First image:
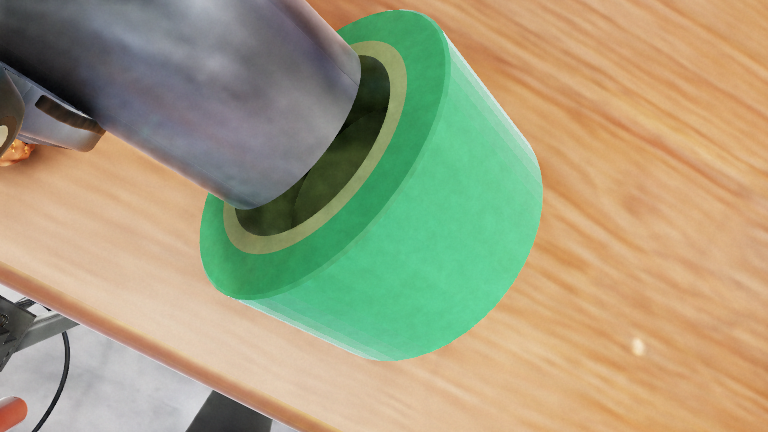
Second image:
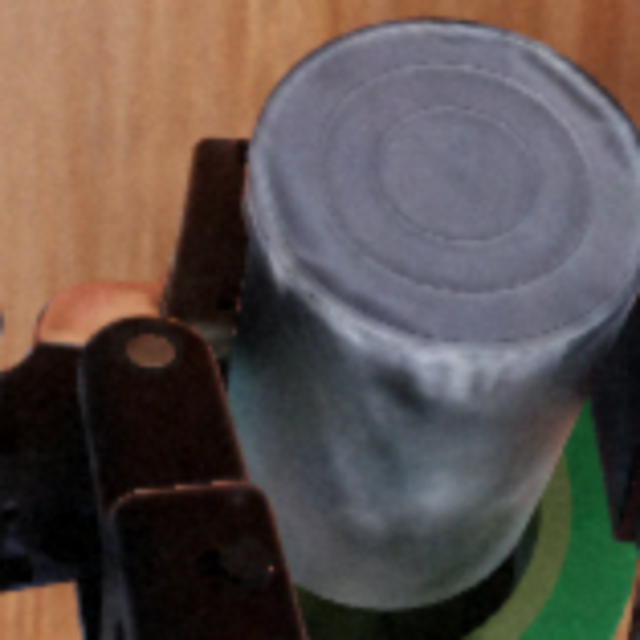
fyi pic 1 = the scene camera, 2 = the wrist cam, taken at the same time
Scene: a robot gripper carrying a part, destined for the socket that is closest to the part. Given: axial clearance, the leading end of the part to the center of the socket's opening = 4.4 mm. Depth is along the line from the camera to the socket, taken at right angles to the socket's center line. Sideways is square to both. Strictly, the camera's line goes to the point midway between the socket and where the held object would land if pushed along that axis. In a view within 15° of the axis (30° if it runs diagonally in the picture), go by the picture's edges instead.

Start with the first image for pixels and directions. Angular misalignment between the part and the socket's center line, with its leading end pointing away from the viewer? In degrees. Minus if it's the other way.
-2
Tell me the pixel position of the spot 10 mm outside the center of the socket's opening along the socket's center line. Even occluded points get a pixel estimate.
(271, 113)
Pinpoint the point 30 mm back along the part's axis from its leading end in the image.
(164, 27)
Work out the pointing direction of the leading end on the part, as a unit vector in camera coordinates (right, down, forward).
[0.63, 0.48, 0.61]
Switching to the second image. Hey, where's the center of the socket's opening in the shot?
(366, 482)
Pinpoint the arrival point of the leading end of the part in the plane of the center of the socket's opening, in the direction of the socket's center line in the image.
(373, 464)
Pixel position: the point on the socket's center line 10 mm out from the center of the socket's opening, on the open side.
(376, 448)
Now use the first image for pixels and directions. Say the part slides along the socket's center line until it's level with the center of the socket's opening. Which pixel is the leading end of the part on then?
(302, 136)
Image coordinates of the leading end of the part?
(287, 124)
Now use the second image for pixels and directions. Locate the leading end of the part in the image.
(378, 449)
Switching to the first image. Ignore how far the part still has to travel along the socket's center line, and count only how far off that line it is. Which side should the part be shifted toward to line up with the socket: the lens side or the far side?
the lens side
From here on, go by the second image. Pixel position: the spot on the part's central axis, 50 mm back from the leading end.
(439, 235)
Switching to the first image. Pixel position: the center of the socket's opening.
(305, 140)
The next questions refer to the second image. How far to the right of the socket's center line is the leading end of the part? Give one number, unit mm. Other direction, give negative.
0
